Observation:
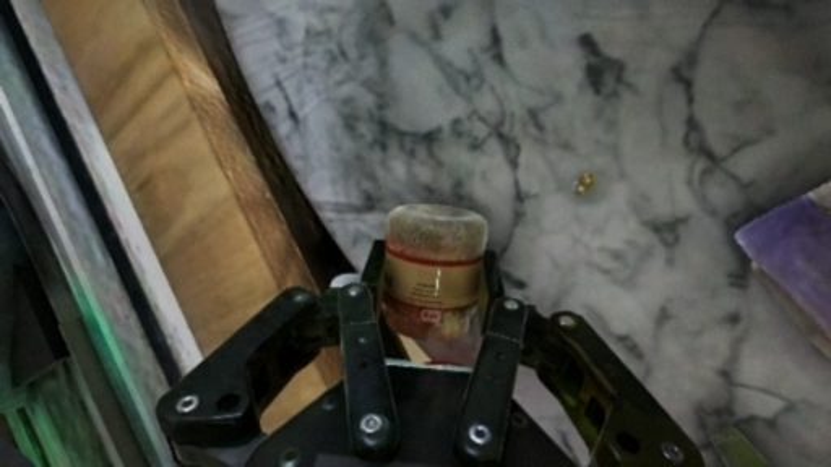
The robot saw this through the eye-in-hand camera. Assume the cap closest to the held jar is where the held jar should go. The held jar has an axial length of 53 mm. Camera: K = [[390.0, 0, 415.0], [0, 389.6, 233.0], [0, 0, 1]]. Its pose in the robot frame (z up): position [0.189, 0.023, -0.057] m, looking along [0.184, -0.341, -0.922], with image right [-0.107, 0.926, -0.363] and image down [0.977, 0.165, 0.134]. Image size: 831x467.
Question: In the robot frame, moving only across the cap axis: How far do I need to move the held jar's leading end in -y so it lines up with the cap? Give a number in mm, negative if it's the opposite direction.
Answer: -12.7
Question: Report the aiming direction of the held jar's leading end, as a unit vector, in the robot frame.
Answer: [1.00, -0.01, -0.07]
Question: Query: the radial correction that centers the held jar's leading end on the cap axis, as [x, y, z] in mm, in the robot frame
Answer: [-0.1, 12.7, -6.7]
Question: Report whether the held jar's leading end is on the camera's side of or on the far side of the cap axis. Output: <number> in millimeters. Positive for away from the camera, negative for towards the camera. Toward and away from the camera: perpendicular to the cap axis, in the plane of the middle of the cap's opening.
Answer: -3.2
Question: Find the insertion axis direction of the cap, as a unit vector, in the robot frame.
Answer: [1.00, 0.00, -0.01]
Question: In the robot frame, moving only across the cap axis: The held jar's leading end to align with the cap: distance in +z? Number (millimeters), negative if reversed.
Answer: -6.7
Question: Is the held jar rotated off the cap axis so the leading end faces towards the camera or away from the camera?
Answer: away
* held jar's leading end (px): (426, 320)
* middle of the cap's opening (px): (448, 383)
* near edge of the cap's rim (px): (446, 408)
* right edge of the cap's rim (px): (488, 389)
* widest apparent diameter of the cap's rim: 82 px
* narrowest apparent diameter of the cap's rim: 45 px
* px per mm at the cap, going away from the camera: 1.1
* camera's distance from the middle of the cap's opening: 21.0 cm
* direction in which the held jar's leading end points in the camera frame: [-0.09, 0.96, 0.25]
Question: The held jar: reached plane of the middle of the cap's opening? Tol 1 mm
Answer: no
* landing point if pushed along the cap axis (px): (419, 382)
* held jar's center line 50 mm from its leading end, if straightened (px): (438, 217)
